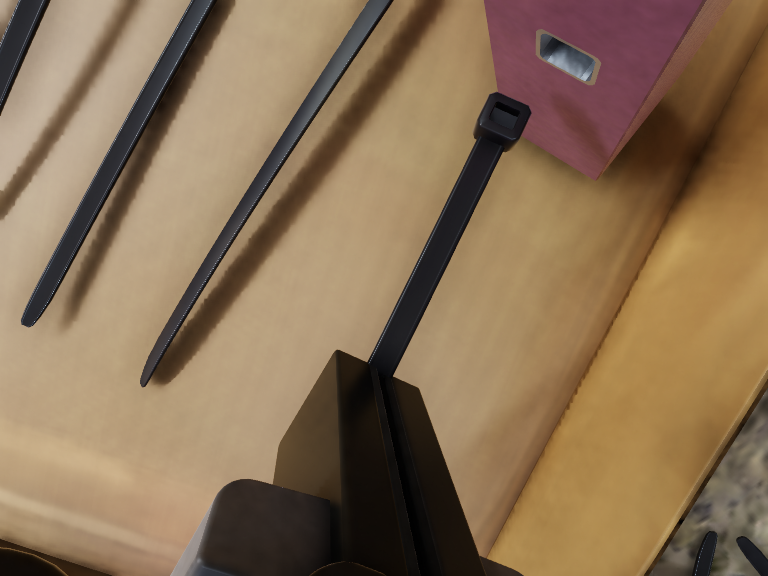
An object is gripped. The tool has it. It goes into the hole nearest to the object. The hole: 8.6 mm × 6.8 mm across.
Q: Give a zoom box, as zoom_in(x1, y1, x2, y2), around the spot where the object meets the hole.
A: zoom_in(350, 0, 640, 290)
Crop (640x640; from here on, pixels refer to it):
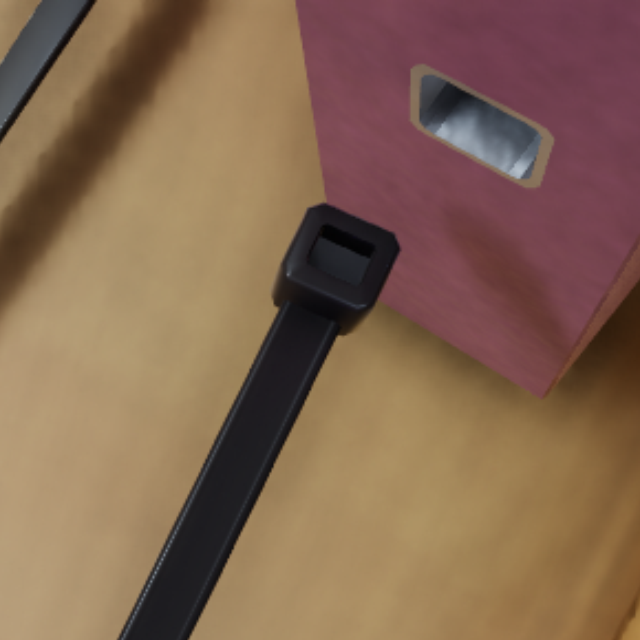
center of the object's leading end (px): x=355, y=227
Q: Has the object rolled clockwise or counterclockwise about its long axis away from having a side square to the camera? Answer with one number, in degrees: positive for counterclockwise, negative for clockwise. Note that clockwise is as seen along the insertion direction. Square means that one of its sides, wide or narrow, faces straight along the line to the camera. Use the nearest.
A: 0
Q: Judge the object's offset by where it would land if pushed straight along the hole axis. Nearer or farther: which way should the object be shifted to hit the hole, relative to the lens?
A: Nearer
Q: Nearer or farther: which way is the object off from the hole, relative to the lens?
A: Farther
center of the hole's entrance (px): x=476, y=128
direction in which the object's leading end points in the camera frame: [0.47, -0.88, -0.07]
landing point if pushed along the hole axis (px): x=414, y=144
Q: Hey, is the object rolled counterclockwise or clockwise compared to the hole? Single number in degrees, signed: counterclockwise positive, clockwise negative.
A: -13
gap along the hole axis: 0.7 cm
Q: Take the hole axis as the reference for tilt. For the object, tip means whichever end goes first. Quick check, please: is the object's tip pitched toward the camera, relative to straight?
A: No
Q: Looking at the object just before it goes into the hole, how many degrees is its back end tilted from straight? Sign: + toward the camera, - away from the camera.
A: +7°
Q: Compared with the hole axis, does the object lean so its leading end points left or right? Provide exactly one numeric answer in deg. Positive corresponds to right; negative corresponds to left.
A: -7
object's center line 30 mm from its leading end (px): x=158, y=589
